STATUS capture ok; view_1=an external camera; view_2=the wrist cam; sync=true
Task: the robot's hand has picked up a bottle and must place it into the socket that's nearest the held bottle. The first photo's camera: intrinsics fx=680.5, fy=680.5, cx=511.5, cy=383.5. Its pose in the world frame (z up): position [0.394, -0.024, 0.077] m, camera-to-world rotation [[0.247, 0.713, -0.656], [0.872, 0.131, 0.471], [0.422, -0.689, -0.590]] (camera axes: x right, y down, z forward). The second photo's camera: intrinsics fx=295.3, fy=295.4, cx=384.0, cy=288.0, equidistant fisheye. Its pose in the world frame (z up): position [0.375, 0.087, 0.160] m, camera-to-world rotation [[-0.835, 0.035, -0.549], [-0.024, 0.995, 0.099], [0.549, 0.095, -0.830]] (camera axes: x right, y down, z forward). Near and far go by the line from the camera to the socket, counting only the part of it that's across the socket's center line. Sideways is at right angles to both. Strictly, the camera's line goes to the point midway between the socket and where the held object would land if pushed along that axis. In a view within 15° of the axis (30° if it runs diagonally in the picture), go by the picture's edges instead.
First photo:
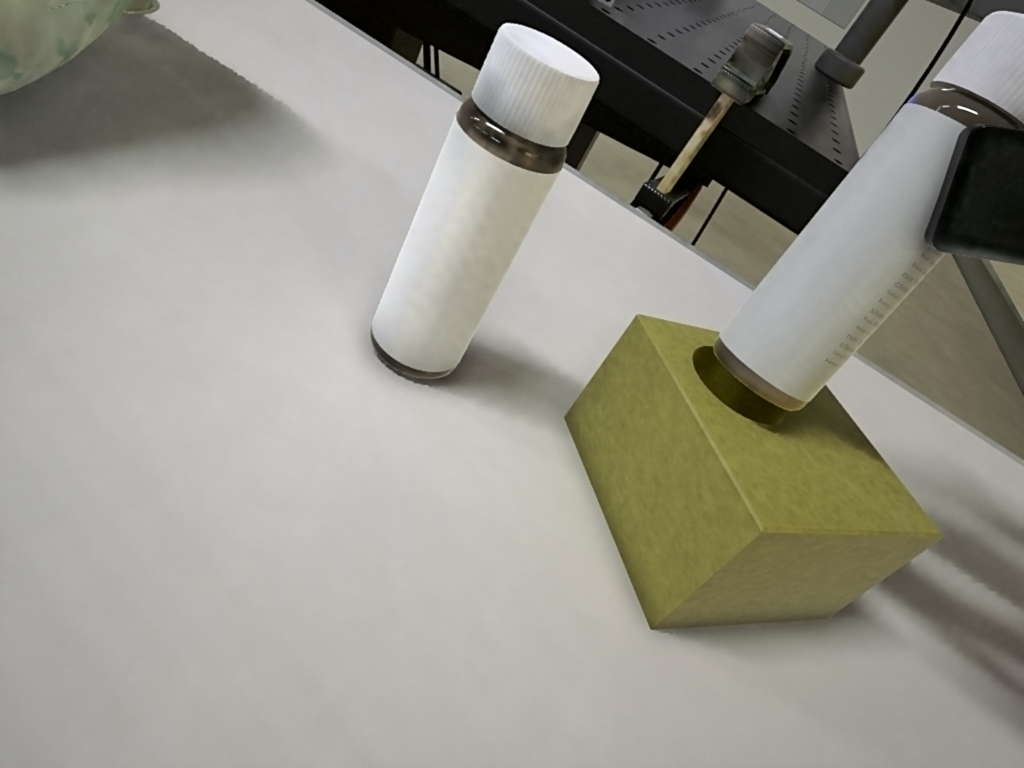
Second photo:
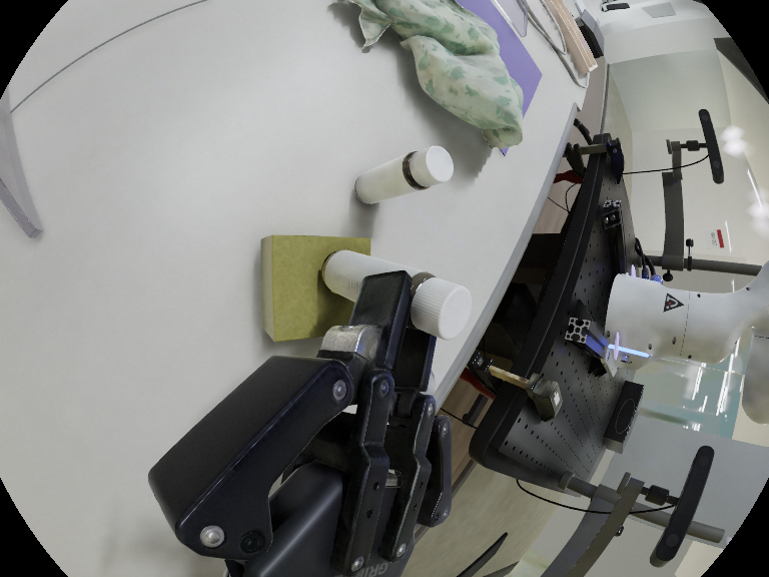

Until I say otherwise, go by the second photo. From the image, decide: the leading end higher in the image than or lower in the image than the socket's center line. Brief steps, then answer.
Leading end at (339, 270), socket at (341, 272)
Gap along the axis ≈ 4.2 mm
Pushed straight in, it lands at (336, 270)
Its miss has a component of 1.5 px up in the image
Scale that way ≈ 1.77 px/mm
Offset = 1.5 / 1.77 = 0.8 mm
So: Higher

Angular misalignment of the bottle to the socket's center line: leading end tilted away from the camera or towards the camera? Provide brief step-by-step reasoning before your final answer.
Leading end at (339, 270)
50 mm back along its center line: (404, 294)
If it were straight, that would be at (391, 276)
The difference has a component of 16.2 px away from the camera
At about 1.94 px/mm, that's 16.2 / 1.94 = 8.4 mm
Its rear end leans asin(8.4 / 50) = 10° that way, so its leading end points towards the camera
So: Towards

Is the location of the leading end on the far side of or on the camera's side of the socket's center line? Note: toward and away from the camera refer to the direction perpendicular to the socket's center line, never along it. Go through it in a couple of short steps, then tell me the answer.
The second photo: leading end at (339, 270), socket at (341, 272)
The first photo: leading end at (753, 379), socket at (738, 383)
Let g be the gap along the axis, d the offset away from the second photo's camera, and s the offset downward in the second photo
s ≈ -0.8 mm
In the second photo it looks -0.9 mm out along the axis: 0.43 g + 0.91 d + 0.01 s = -0.9
In the first photo it looks 2.7 mm out along the axis: 0.9 g + 0.29 d + 0.31 s = 2.7
Solving: g = 4.2 mm, d = -3.0 mm
So: Camera's side
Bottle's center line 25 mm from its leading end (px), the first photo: (832, 287)
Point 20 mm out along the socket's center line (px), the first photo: (797, 318)
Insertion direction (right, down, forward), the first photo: [-0.42, 0.69, 0.59]
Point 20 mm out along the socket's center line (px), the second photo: (357, 274)
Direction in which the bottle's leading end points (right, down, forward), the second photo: [-0.66, -0.25, 0.71]
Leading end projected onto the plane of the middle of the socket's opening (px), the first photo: (741, 392)
